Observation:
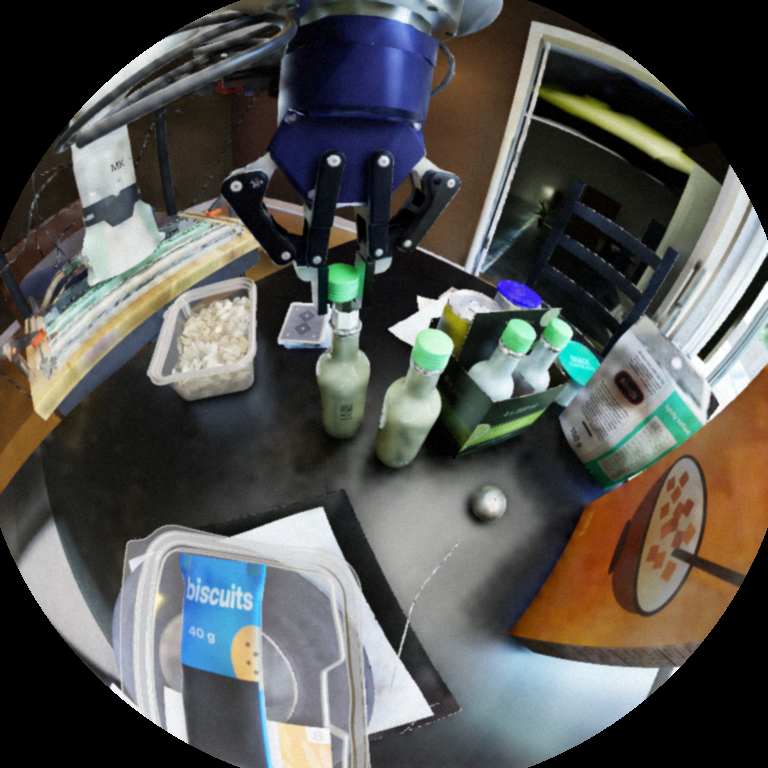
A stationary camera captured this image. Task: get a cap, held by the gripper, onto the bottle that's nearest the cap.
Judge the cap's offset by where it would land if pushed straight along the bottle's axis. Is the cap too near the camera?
No
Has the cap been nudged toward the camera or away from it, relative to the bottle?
Away from it
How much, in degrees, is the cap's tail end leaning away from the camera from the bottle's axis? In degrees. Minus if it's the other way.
-5
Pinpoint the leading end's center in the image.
[339, 292]
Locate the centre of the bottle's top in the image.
[345, 305]
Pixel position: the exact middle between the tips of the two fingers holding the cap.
[340, 303]
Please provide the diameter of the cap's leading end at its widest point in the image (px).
36 px
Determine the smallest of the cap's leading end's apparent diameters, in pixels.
22 px
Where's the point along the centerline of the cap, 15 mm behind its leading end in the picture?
[340, 274]
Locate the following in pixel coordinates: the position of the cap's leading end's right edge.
[357, 293]
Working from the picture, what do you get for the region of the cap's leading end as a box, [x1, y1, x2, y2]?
[321, 281, 357, 303]
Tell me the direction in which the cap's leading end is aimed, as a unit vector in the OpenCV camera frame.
[-0.16, 0.54, 0.82]
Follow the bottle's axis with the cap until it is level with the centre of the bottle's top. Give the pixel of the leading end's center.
[339, 302]
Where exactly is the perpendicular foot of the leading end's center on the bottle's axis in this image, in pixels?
[346, 294]
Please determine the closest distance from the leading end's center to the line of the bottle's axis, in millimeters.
6 mm
